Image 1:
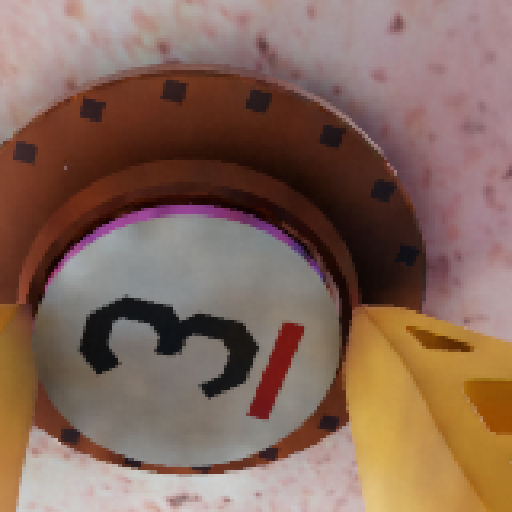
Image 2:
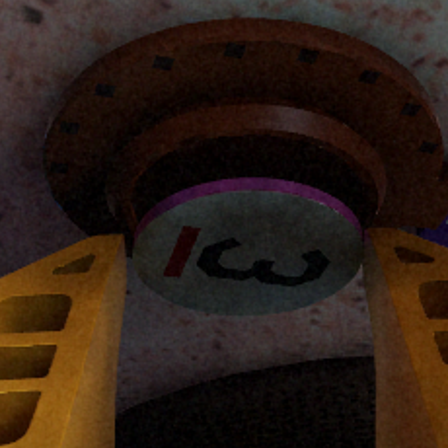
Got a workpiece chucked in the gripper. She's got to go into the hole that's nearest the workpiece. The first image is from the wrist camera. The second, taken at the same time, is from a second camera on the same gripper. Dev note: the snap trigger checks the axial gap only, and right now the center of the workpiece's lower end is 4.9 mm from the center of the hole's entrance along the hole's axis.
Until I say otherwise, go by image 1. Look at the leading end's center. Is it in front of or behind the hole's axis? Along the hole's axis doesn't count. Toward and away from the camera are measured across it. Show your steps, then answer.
Image 1: leading end at (187, 335), hole at (189, 329)
Image 2: leading end at (249, 243), hole at (248, 211)
Let g be the gap along the axis, d the offset away from image 1's camera, and s the offset to the right in image 1
s ≈ -0.2 mm
In image 1 it looks 0.7 mm out along the axis: 0.6 g + 0.8 d = 0.7
In image 2 it looks 5.7 mm out along the axis: 0.83 g - 0.56 d - 0.02 s = 5.7
Solving: g = 4.9 mm, d = -2.8 mm
Answer: in front
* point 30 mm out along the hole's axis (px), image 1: (184, 510)
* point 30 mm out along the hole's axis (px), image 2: (252, 370)
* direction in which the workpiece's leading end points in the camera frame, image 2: [-0.07, -0.76, 0.65]
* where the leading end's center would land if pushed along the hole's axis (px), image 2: (249, 220)
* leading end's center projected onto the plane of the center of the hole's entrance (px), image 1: (188, 313)
